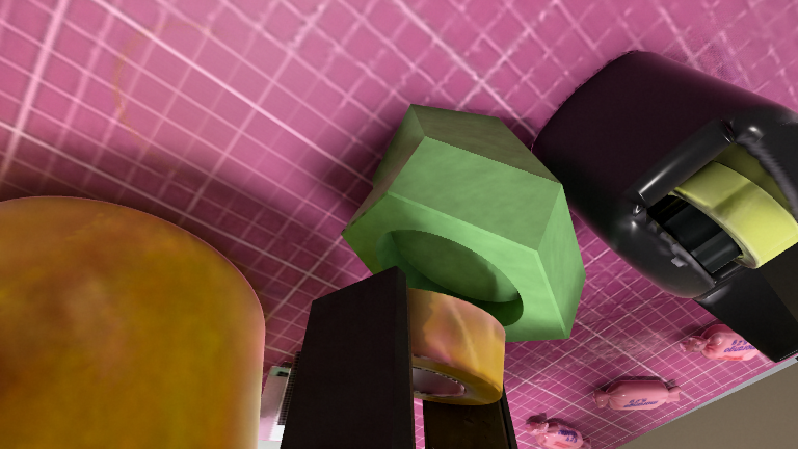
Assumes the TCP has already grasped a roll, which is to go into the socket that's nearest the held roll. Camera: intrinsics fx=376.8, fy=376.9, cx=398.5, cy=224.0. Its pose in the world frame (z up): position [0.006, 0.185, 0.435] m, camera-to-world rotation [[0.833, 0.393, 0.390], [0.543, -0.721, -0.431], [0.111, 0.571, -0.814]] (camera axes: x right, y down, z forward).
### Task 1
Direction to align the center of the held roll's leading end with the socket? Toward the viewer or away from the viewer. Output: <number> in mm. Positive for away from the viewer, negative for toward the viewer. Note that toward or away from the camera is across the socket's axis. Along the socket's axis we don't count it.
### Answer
-5
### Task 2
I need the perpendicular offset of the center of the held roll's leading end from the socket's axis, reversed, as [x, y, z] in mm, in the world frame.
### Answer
[-2.3, 3.5, 1.7]
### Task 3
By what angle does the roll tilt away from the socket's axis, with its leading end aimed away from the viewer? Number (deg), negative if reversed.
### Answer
2
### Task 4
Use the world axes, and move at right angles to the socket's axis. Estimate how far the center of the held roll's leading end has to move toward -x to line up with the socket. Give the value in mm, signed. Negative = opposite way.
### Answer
2
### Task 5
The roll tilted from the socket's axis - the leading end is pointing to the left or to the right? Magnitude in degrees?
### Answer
Left, 15 deg
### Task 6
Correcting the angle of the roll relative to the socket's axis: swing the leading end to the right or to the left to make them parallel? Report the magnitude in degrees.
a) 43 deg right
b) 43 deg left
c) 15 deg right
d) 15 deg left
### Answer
c
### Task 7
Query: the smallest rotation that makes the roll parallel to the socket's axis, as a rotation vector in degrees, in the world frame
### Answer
[9, -12, -5]
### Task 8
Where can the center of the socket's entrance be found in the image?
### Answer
(444, 282)
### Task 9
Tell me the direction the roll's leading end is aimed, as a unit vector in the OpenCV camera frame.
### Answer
[0.21, -0.80, 0.56]
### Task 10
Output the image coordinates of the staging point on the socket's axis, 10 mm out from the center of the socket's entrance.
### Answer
(429, 311)
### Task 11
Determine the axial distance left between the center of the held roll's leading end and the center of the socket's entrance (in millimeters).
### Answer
12 mm
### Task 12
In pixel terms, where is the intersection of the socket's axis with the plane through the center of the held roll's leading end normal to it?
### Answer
(426, 318)
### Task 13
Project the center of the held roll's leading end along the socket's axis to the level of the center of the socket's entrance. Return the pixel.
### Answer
(441, 288)
